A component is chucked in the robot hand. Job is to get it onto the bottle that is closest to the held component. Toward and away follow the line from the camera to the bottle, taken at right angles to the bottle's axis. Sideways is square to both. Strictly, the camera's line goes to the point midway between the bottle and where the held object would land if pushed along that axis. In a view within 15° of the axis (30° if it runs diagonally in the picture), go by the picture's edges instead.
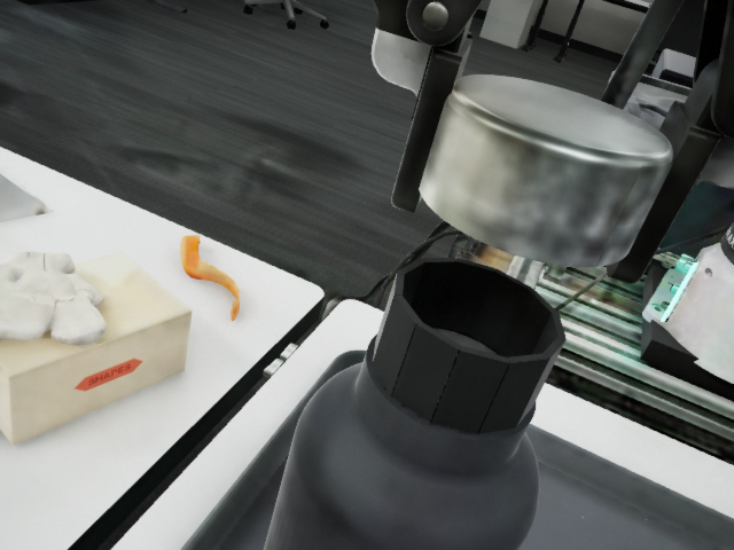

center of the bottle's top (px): [480, 304]
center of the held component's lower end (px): [522, 209]
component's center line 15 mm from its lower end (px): [545, 149]
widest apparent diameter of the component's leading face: 222 px
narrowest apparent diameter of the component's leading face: 81 px
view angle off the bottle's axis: 61°
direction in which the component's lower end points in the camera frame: [-0.21, 0.83, 0.51]
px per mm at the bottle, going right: 4.1
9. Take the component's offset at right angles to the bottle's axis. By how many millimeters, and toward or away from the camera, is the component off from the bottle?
4.2 mm away from the camera.
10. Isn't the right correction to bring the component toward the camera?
Yes
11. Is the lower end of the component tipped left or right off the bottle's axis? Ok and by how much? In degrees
right, 1°
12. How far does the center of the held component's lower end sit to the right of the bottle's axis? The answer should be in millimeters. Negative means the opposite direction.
1.0
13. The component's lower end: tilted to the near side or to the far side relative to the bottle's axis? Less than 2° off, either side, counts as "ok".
ok
